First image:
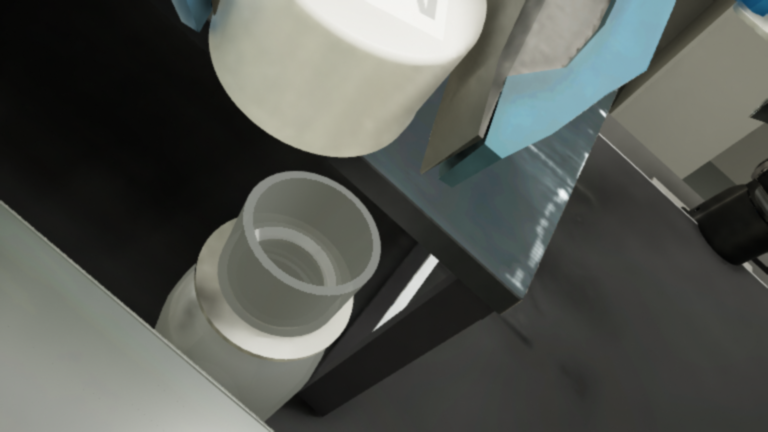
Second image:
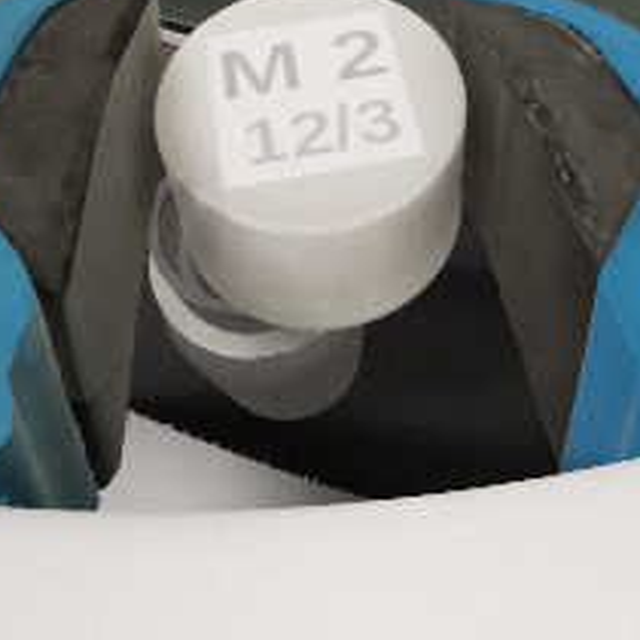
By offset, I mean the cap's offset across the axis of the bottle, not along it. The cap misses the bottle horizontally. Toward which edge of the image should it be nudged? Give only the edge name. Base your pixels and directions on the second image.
left
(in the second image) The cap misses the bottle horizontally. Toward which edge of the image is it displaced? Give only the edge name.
right
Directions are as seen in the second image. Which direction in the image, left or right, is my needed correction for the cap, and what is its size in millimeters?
Left, 14.4 mm
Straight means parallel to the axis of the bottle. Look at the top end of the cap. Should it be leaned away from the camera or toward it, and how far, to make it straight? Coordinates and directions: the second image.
Toward the camera, 12.5 degrees
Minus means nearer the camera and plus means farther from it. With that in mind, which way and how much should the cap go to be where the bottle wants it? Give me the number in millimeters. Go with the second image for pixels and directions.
+11.5 mm
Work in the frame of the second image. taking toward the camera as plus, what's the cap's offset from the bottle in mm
+11.5 mm
